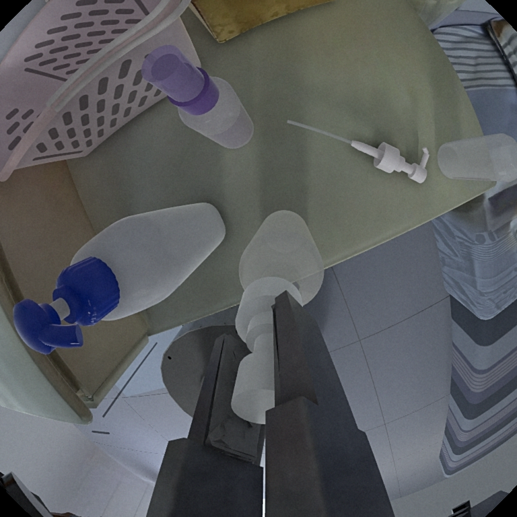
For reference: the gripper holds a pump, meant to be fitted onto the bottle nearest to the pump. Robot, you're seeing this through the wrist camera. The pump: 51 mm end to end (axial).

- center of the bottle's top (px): (280, 282)
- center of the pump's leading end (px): (271, 303)
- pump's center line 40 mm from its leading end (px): (268, 380)
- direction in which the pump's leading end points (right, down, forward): [0.07, -0.37, 0.93]
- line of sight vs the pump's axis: 32.5°
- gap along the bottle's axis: 18 mm
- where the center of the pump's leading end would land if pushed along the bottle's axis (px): (274, 285)
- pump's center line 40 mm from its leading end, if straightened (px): (260, 373)
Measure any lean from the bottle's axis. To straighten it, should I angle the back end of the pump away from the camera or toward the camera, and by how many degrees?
Toward the camera, 3.9 degrees
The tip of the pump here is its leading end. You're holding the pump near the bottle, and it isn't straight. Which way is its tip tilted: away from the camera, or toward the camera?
toward
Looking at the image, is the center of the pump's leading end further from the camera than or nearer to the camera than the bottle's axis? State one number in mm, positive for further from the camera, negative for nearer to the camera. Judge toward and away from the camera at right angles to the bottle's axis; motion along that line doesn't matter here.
2
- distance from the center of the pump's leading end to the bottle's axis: 3 mm
